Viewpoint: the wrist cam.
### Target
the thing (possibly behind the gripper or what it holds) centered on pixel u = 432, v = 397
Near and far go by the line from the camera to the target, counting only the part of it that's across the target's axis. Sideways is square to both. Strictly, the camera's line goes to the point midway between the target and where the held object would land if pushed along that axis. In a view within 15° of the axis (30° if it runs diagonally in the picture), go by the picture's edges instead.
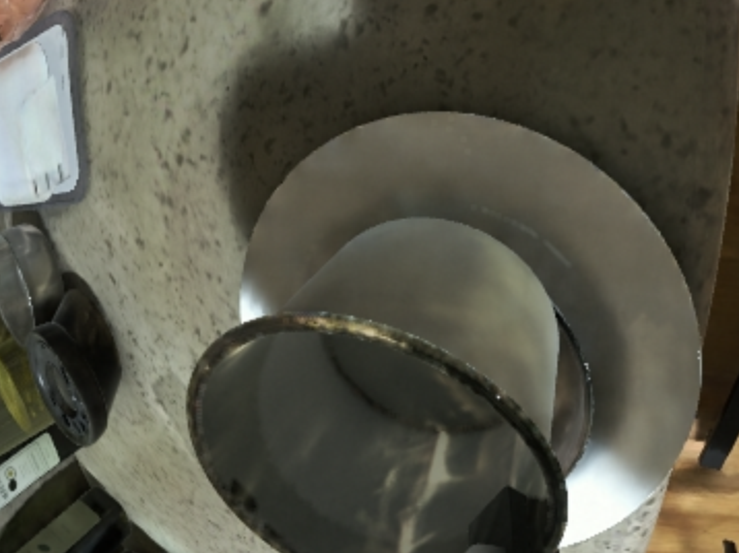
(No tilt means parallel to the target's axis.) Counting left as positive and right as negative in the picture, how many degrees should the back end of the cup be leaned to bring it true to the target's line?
9°
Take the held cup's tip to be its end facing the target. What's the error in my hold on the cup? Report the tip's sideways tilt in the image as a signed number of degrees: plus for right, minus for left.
-9°
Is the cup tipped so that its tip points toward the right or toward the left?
Its tip points toward the left.
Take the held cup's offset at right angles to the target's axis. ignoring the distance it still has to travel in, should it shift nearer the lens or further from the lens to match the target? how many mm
further from the lens, 30.5 mm
